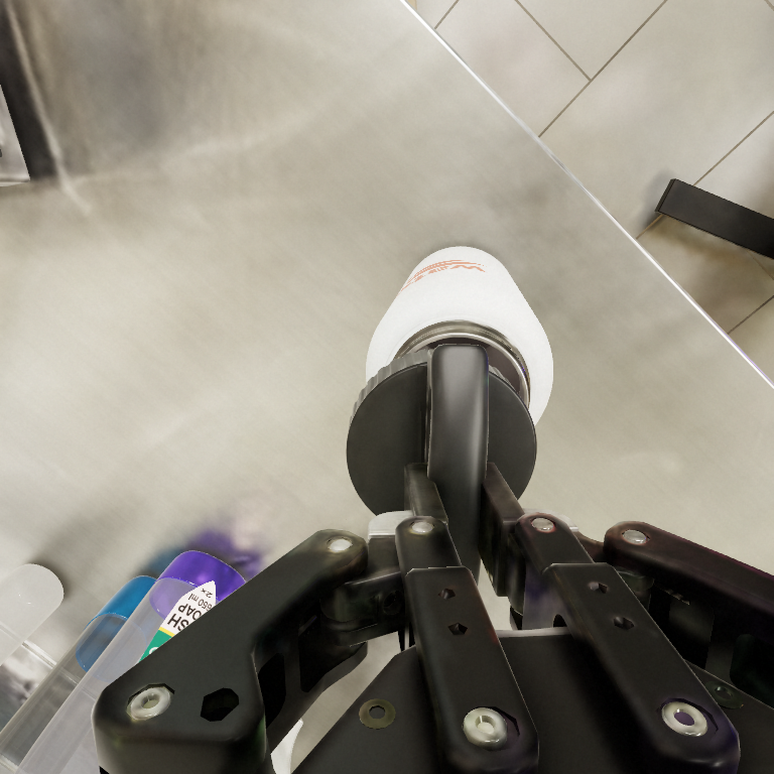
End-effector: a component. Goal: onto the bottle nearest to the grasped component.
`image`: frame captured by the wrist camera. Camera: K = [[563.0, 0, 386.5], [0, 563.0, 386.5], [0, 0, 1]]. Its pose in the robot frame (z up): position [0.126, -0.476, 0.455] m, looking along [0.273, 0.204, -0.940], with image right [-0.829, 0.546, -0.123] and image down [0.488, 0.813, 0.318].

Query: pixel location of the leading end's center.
(436, 434)

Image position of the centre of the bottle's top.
(457, 401)

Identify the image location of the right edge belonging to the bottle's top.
(529, 406)

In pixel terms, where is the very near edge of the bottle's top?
(461, 332)

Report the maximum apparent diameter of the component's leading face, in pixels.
176 px

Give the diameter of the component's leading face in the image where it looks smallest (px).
164 px

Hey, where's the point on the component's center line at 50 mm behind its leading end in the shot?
(451, 491)

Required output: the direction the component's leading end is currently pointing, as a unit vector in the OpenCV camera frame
[-0.01, -0.27, 0.96]

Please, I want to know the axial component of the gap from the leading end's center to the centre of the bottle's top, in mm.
21.8 mm

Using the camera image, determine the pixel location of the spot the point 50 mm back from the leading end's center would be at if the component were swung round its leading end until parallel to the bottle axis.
(429, 499)

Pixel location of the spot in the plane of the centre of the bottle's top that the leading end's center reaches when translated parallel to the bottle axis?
(438, 413)

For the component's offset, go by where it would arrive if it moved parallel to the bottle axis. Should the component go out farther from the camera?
No

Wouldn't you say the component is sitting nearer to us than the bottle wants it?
No

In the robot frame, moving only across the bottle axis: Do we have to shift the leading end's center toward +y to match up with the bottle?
No

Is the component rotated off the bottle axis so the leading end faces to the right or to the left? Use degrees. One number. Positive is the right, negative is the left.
-7

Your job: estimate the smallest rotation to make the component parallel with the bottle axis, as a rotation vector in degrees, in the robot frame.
[1, 8, 0]

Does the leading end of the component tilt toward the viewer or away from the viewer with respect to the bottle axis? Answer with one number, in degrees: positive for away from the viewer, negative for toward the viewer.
3

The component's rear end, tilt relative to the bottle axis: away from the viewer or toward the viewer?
Toward

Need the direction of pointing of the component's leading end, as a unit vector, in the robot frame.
[0.14, -0.03, -0.99]

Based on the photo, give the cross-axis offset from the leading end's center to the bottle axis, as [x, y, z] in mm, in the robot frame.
[-9.6, -0.7, 0.0]
